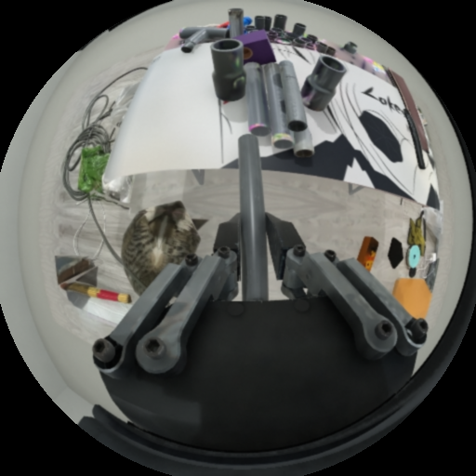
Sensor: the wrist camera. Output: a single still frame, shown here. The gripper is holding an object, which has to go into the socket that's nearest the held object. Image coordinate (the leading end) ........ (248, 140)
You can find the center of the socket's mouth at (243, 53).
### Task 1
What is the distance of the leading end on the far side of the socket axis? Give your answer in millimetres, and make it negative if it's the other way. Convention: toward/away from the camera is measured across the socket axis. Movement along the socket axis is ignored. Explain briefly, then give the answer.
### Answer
Leading end at (248, 140), socket at (243, 53)
Gap along the axis ≈ 159.1 mm
Pushed straight in, it lands at (243, 53)
Its miss has a component of 0.6 px to the far side
Scale that way ≈ 0.51 px/mm
Offset = 0.6 / 0.51 = 1.2 mm
Final answer: 1.2
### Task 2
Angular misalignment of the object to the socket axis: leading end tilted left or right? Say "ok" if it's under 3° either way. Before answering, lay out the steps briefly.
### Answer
Leading end at (248, 140)
50 mm back along its center line: (251, 184)
If it were straight, that would be at (249, 189)
The difference has a component of 1.7 px right
At about 1.18 px/mm, that's 1.7 / 1.18 = 1.4 mm
Its tail end leans asin(1.4 / 50) = 2° that way, so its leading end points left
Final answer: ok
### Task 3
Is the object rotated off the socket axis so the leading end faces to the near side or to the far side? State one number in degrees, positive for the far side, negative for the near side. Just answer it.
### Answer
14
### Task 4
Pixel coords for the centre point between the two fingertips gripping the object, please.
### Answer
(252, 215)
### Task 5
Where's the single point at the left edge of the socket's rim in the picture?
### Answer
(236, 53)
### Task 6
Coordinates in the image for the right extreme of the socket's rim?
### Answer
(250, 53)
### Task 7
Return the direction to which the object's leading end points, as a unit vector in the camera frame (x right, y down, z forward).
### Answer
[-0.02, -0.98, 0.19]
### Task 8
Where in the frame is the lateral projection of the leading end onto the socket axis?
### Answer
(247, 140)
